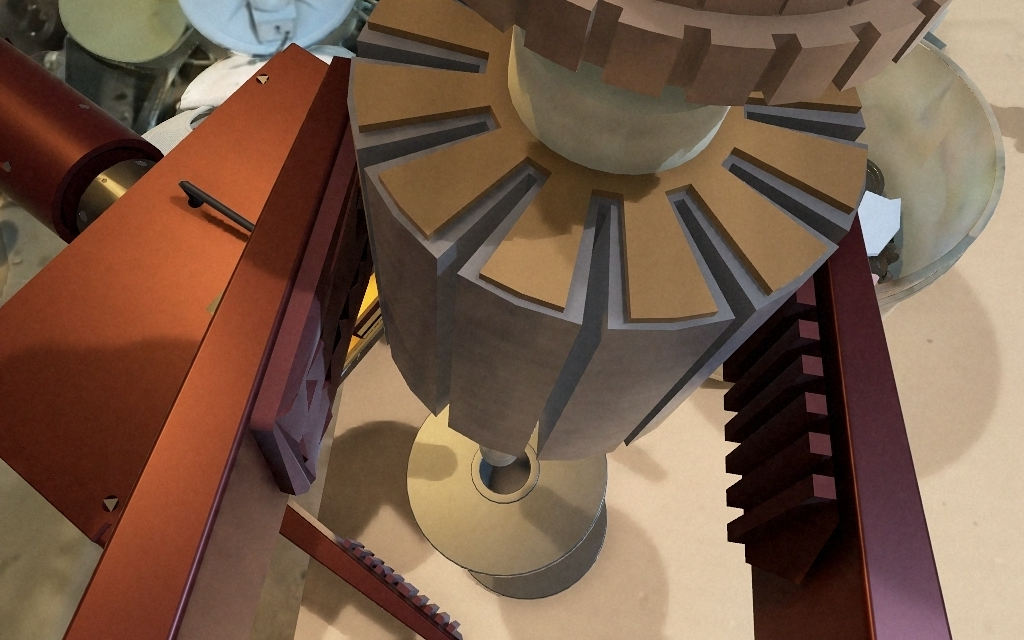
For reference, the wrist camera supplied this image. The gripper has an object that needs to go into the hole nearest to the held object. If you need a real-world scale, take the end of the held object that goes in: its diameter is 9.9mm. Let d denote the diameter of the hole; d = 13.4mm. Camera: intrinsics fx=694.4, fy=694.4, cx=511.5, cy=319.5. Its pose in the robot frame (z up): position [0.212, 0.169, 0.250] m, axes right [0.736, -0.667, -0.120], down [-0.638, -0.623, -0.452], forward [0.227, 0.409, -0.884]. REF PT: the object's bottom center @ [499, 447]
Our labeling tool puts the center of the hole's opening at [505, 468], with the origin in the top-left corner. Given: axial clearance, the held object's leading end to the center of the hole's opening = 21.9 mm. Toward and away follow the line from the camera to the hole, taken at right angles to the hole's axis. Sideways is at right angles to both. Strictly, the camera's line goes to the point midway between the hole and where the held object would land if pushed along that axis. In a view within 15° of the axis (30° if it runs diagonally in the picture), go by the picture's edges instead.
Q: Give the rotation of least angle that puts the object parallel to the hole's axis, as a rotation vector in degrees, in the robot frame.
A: [-10, -8, 0]
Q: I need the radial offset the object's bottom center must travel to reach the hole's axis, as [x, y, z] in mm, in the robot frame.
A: [-0.7, 1.5, 0.0]
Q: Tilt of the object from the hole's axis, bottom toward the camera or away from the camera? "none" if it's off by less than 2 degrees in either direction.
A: Away
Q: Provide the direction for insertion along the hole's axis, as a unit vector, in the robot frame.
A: [0.00, 0.00, -1.00]
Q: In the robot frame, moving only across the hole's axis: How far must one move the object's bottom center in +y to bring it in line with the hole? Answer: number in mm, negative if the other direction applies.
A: 1.5
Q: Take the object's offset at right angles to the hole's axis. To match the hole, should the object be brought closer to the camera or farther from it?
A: Farther
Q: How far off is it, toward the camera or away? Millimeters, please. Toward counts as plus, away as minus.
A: +1.2 mm
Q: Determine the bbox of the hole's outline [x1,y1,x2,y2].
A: [480, 443, 530, 493]
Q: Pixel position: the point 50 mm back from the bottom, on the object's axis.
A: [522, 374]
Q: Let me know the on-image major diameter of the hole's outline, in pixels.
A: 51 px
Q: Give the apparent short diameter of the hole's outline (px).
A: 49 px
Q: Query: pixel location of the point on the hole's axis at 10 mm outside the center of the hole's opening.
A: [500, 458]
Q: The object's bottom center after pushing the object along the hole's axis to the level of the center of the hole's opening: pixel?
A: [510, 470]
